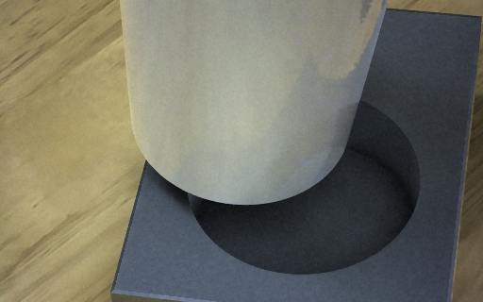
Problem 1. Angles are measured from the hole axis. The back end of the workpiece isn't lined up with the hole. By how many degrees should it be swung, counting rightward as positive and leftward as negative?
-7°
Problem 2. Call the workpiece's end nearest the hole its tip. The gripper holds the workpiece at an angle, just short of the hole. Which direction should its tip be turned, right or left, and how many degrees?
Right, 7 degrees
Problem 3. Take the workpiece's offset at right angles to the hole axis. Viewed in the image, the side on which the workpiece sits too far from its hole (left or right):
Left
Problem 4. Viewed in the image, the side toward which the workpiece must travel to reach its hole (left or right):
Right
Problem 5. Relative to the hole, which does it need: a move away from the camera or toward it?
toward
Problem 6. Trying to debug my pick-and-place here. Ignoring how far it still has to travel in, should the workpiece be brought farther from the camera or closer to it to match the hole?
Closer
